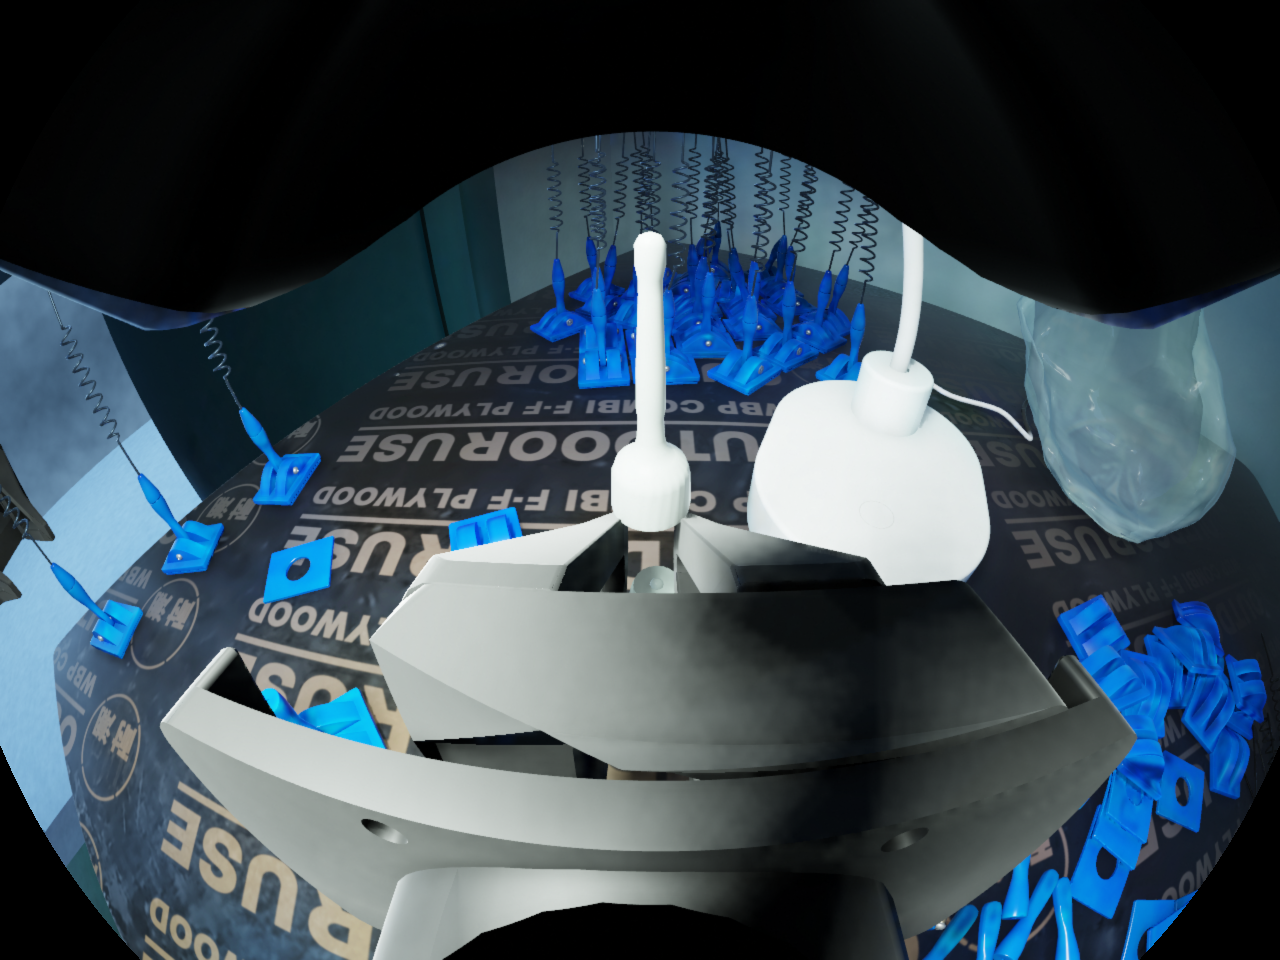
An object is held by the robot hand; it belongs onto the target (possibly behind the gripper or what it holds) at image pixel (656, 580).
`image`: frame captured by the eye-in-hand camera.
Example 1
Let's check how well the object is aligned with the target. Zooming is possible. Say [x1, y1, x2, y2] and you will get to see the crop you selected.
[520, 360, 800, 640]
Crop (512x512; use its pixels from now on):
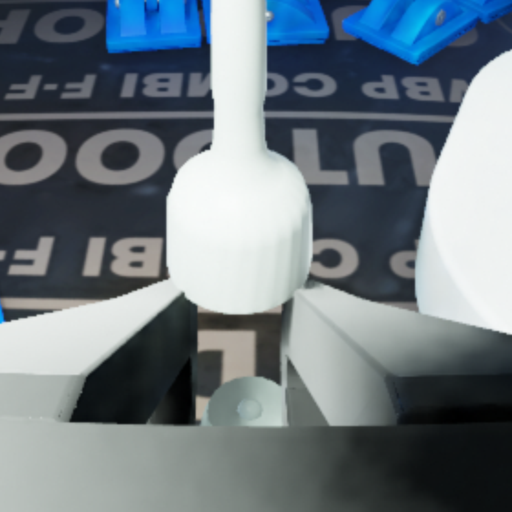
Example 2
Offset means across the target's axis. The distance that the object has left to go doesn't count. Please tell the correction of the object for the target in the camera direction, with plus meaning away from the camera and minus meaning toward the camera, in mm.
+2.1 mm
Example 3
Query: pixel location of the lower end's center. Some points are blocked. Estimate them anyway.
(239, 261)
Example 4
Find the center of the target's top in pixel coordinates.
(250, 404)
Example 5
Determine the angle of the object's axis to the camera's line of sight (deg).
44.7°
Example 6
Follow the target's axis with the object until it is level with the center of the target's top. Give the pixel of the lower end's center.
(239, 414)
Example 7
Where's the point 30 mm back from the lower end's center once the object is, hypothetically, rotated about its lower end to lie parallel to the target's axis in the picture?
(238, 56)
